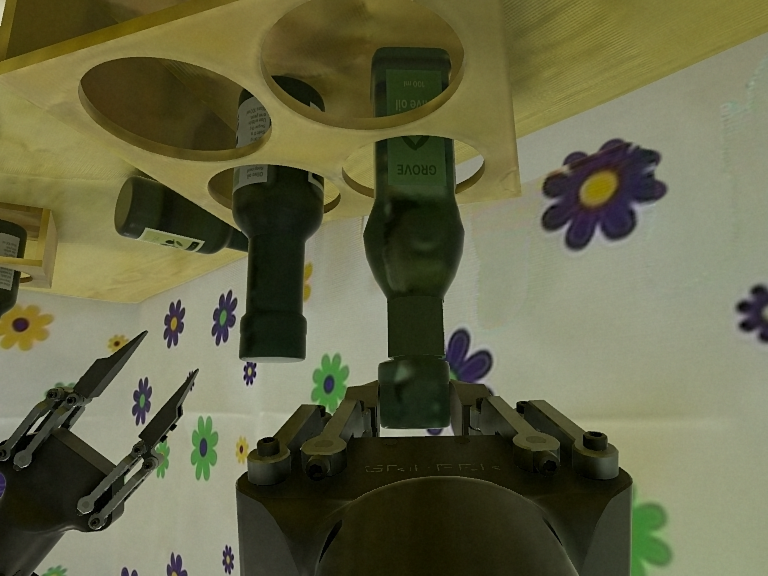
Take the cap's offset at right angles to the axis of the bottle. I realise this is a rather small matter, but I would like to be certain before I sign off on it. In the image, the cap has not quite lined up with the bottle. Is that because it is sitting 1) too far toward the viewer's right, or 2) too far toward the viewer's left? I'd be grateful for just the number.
2

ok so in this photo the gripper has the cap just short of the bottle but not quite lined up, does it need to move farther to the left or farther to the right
farther to the right

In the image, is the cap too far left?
Yes
